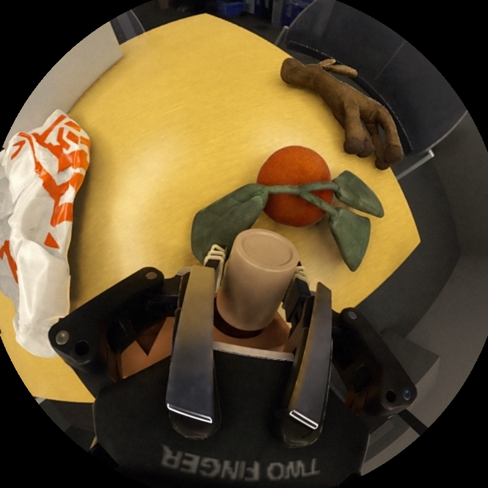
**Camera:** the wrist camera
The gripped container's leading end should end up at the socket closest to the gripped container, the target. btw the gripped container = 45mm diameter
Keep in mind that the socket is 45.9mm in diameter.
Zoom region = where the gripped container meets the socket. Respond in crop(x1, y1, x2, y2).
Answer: crop(180, 210, 330, 360)
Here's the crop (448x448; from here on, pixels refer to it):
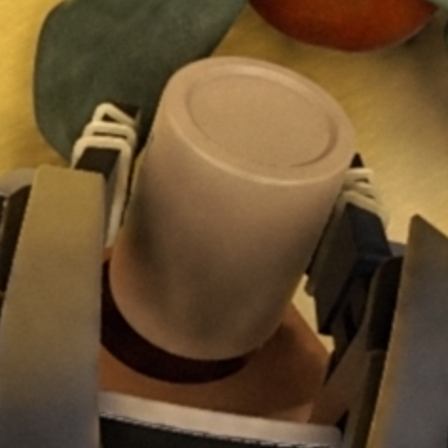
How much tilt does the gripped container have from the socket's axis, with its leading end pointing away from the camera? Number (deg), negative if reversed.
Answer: +9.3
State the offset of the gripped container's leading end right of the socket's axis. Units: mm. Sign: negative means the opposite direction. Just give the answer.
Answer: +3
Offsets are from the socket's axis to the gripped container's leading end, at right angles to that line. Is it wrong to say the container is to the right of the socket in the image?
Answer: No
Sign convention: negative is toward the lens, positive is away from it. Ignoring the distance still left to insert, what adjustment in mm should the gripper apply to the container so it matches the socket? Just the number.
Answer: -5
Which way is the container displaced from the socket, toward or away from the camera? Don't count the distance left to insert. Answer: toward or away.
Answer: away
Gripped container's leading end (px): (200, 278)
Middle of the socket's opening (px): (177, 307)
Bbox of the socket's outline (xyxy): [84, 245, 265, 384]
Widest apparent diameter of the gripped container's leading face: 181 px
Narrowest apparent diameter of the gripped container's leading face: 144 px
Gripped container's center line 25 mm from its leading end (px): (225, 214)
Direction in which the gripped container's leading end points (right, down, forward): [-0.20, 0.79, 0.59]
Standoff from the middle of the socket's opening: 8 mm
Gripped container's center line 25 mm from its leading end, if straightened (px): (227, 202)
